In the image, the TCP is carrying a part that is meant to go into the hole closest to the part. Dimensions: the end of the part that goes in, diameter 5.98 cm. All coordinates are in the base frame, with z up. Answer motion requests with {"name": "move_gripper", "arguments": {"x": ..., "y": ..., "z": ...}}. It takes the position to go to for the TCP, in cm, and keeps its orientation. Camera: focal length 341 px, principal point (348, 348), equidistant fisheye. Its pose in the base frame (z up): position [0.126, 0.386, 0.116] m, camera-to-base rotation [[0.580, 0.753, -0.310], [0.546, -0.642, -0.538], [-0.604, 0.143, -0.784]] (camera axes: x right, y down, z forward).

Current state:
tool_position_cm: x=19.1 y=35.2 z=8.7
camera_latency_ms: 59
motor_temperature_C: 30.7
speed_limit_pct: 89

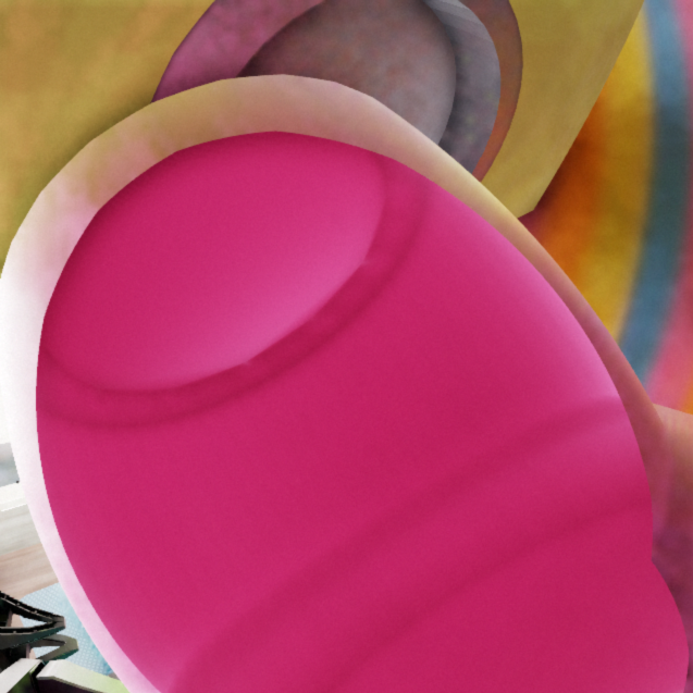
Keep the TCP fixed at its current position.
{"name": "move_gripper", "arguments": {"x": 19.1, "y": 35.2, "z": 8.7}}
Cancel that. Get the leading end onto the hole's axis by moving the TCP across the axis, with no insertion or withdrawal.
{"name": "move_gripper", "arguments": {"x": 19.1, "y": 37.4, "z": 6.6}}
